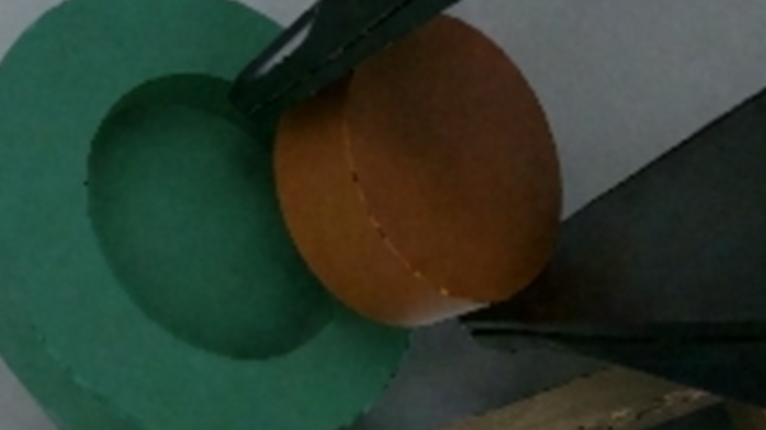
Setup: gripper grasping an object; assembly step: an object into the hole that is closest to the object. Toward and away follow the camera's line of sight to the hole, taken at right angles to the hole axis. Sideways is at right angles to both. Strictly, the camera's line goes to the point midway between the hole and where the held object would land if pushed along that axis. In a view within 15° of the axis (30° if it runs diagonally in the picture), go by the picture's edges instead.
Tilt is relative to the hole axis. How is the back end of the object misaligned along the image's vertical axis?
Tilted down
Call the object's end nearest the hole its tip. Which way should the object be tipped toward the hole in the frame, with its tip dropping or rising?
dropping
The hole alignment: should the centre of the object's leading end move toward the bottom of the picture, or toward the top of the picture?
up
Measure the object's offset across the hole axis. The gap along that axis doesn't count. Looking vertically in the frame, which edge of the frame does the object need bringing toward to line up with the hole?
The top edge
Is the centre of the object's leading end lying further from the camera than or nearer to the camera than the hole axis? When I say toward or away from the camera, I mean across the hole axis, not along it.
further
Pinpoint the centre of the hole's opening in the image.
x=229, y=215
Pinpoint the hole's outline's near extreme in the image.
x=120, y=285
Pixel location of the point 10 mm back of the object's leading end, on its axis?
x=437, y=169
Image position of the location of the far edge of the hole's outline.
x=323, y=156
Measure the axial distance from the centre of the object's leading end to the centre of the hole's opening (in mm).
8.9 mm
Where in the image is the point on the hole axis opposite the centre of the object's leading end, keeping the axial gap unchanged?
x=264, y=190
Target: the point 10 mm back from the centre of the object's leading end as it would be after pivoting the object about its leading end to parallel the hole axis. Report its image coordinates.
x=434, y=164
